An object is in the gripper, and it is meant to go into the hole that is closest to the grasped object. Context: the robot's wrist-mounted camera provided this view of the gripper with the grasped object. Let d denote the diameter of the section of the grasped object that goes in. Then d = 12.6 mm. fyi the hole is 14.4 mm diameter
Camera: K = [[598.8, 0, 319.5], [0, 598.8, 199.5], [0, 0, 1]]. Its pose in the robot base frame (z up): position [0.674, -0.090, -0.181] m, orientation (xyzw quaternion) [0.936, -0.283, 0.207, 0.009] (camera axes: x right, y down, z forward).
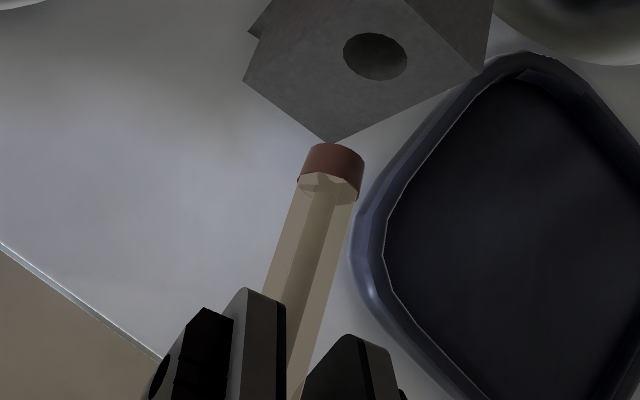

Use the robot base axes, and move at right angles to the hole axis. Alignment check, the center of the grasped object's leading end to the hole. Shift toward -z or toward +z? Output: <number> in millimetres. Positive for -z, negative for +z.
-3
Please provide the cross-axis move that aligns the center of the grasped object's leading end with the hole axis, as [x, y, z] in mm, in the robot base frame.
[1.0, -0.1, 3.0]
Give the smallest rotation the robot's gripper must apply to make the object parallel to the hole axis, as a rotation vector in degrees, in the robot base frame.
[-1, 2, 0]
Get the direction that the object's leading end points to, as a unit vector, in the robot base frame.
[0.83, 0.51, -0.23]
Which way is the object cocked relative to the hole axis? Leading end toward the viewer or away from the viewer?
Toward
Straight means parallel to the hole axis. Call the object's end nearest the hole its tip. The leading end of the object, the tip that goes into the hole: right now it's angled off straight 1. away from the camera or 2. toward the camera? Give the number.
2
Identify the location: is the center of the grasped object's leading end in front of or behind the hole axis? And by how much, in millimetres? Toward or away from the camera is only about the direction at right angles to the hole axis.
Behind, 3 mm
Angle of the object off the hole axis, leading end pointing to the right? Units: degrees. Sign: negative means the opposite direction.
+1
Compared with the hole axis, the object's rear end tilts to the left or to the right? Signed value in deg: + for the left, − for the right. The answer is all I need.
+1
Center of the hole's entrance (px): (374, 57)
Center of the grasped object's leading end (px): (338, 152)
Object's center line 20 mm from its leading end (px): (312, 238)
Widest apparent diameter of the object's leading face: 50 px
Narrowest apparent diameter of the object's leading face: 27 px
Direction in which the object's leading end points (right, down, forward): [0.26, -0.85, 0.46]
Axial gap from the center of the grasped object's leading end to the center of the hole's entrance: 25 mm
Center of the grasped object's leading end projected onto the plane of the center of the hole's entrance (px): (364, 63)
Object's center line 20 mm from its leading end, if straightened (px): (314, 236)
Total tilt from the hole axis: 2 deg
